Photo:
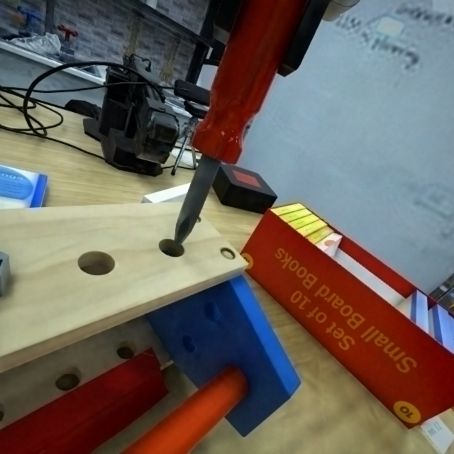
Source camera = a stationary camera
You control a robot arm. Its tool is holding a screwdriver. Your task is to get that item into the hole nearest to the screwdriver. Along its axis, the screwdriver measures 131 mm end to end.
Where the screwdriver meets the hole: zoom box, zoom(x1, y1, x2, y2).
zoom(120, 180, 220, 280)
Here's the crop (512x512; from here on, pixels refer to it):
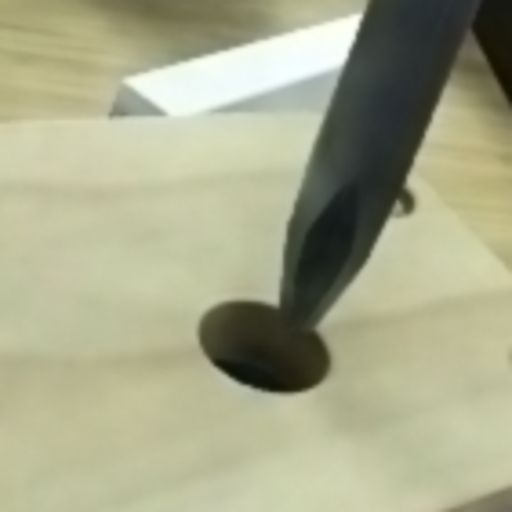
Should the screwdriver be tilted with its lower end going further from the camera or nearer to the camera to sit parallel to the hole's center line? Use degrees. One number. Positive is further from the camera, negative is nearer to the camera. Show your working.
Lower end at (295, 324)
30 mm back along its center line: (393, 79)
If it were straight, that would be at (395, 98)
The difference has a component of 19.6 px further from the camera
At about 4.28 px/mm, that's 19.6 / 4.28 = 4.6 mm
Its top leans asin(4.6 / 30) = 9° that way, so its lower end points nearer to the camera
So: 9
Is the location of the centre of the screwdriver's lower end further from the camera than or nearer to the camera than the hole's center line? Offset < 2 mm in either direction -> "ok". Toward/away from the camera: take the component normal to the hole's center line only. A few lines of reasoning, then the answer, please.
Lower end at (295, 324), hole at (265, 344)
Gap along the axis ≈ 3.0 mm
Pushed straight in, it lands at (286, 344)
Its miss has a component of 8.1 px further from the camera
Scale that way ≈ 5.59 px/mm
Offset = 8.1 / 5.59 = 1.4 mm
So: ok
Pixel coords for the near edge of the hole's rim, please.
(247, 384)
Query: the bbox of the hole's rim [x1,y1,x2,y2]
[199, 300, 329, 392]
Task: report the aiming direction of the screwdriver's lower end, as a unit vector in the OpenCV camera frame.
[-0.40, 0.85, 0.34]
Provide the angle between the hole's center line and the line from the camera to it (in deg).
52°
